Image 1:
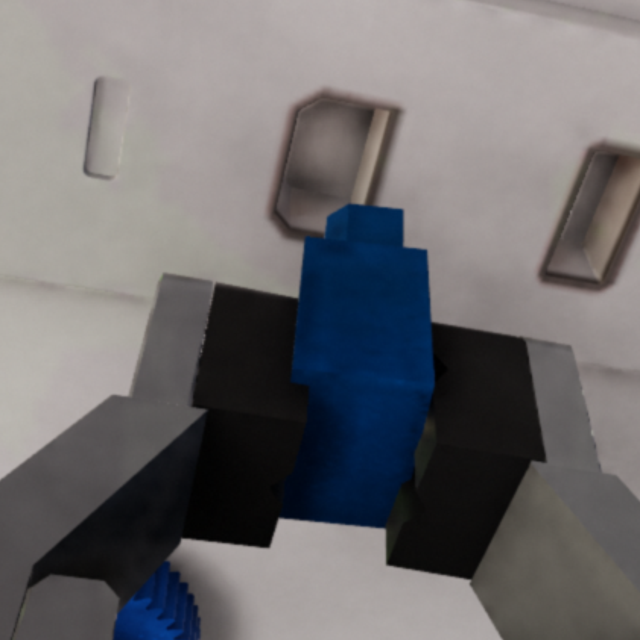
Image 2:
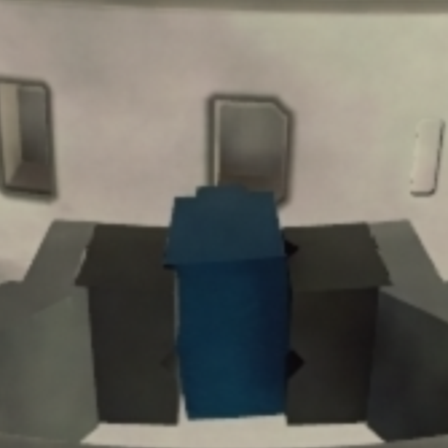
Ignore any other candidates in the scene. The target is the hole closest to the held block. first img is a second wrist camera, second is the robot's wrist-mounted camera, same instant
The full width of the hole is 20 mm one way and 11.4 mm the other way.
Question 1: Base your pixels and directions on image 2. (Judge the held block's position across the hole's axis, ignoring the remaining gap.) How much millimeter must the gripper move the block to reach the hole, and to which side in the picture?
1.8 mm to the right
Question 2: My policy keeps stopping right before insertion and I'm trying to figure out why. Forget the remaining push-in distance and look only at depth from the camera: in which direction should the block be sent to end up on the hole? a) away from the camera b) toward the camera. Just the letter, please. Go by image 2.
b
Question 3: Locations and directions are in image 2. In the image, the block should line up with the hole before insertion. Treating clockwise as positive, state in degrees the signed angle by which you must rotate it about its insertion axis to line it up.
+6.2°
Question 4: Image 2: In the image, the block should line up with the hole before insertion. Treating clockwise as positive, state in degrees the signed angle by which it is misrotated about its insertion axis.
-6.2°
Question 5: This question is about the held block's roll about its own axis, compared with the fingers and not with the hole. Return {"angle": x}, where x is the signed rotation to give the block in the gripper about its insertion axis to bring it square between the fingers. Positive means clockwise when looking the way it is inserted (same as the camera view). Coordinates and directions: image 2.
{"angle": 5.5}
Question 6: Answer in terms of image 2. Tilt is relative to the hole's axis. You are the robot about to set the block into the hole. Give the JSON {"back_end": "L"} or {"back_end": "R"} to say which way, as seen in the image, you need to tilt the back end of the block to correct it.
{"back_end": "L"}
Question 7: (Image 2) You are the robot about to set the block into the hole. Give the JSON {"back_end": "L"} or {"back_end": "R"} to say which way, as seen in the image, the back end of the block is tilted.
{"back_end": "R"}
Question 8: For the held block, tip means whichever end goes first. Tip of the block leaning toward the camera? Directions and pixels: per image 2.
No
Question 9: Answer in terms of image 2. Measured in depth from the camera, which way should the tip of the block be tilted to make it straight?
Toward the camera
